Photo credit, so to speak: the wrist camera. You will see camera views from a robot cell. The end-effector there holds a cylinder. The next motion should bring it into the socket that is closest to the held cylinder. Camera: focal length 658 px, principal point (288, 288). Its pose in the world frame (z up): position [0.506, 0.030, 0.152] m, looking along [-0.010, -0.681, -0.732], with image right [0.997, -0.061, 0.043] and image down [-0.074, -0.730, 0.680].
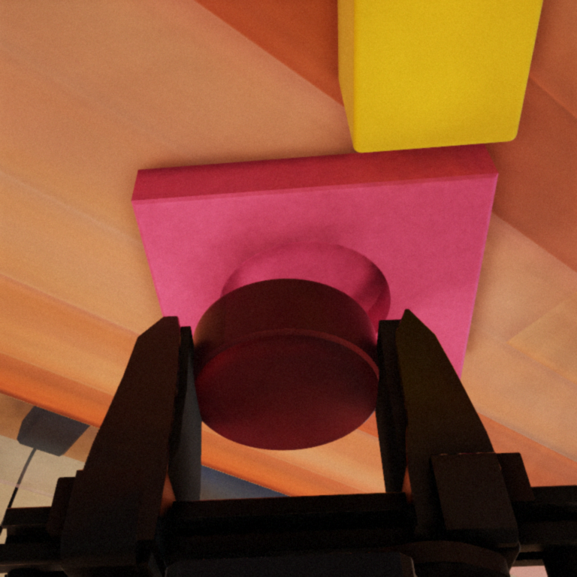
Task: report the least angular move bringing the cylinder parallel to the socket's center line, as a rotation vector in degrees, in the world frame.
[0, 1, 0]
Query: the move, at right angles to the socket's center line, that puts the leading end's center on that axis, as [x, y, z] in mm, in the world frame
[5.6, -5.7, 0.0]
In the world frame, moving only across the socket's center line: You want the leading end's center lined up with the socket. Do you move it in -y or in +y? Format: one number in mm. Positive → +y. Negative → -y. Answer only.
-5.7
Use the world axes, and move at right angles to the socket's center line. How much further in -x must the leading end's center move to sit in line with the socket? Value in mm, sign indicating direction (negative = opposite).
-5.6
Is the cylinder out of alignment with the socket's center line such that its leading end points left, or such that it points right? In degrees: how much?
1° right
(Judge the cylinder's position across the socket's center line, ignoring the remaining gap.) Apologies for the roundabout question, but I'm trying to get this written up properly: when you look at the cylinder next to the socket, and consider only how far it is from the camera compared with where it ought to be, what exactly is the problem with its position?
It's too close to the camera
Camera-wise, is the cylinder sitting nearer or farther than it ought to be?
nearer
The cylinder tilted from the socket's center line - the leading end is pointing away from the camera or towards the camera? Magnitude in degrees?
0°
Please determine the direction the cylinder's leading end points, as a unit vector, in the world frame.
[0.01, 0.00, -1.00]
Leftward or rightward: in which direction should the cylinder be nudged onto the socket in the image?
Rightward
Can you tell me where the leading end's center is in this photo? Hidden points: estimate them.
(284, 341)
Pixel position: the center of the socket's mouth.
(305, 308)
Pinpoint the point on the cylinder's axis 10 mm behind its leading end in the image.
(285, 374)
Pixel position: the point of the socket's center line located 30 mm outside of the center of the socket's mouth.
(313, 402)
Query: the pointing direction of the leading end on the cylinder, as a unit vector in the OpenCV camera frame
[-0.03, -0.68, 0.73]
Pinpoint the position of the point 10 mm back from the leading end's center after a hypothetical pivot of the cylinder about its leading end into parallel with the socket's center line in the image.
(286, 374)
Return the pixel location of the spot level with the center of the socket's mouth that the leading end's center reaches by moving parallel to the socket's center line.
(281, 293)
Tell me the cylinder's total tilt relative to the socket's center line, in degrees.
1
